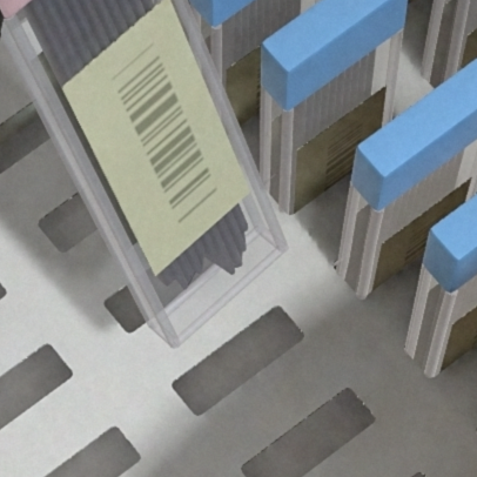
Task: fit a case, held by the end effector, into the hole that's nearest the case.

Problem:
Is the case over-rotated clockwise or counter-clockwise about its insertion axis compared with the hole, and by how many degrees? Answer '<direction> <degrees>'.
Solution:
counter-clockwise 4

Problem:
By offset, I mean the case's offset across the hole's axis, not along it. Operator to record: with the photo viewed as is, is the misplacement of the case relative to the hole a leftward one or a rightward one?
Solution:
Leftward

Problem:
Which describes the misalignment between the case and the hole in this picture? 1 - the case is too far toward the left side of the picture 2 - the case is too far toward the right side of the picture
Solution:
1

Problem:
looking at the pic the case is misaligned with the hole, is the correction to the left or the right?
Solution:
to the right

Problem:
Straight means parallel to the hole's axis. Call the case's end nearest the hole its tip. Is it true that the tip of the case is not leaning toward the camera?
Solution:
No

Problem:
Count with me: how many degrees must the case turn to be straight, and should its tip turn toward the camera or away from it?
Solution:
10 degrees, away from the camera.

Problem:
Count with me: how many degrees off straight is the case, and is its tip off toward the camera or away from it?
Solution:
10 degrees, toward the camera.

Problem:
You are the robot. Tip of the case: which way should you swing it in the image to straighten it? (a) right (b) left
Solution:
b

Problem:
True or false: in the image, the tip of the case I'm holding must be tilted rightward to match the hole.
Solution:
False

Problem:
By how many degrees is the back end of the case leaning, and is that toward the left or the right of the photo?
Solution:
14°, toward the left.

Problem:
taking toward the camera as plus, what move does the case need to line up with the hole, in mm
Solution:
-2.4 mm
